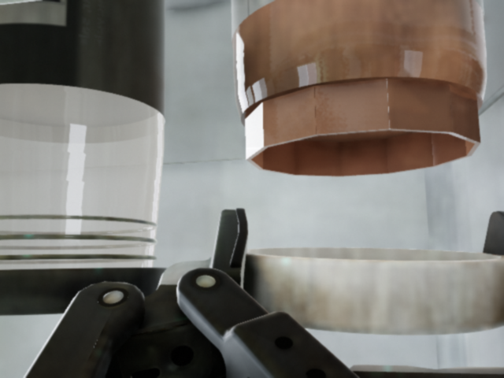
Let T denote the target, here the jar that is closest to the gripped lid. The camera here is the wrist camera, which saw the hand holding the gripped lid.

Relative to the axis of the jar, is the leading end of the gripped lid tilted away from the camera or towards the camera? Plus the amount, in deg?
4° towards
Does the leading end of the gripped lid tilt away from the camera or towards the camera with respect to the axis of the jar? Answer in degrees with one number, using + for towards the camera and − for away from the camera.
+4
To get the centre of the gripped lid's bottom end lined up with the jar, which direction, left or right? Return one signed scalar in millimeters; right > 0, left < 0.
-1.2
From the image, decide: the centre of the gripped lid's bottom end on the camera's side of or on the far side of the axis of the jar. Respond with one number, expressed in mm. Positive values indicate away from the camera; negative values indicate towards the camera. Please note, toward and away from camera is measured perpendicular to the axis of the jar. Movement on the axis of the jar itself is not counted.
-4.9
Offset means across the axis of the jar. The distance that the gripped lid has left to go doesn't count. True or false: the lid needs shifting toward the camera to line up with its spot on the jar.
False
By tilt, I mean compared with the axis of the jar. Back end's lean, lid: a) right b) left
b
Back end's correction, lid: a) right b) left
a
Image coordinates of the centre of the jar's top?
(358, 157)
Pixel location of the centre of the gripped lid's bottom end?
(368, 252)
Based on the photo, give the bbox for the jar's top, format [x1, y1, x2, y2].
[248, 129, 478, 176]
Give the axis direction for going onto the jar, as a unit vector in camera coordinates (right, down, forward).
[-0.02, -0.99, 0.15]
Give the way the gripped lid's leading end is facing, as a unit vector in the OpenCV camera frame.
[0.01, -1.00, 0.06]
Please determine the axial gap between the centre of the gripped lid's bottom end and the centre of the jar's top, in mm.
28.3
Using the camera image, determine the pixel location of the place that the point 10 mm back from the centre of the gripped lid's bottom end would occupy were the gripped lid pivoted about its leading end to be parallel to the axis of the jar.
(370, 288)
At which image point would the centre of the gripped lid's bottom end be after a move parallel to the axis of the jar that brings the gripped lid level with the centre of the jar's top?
(362, 154)
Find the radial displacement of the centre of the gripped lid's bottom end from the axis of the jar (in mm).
5.1
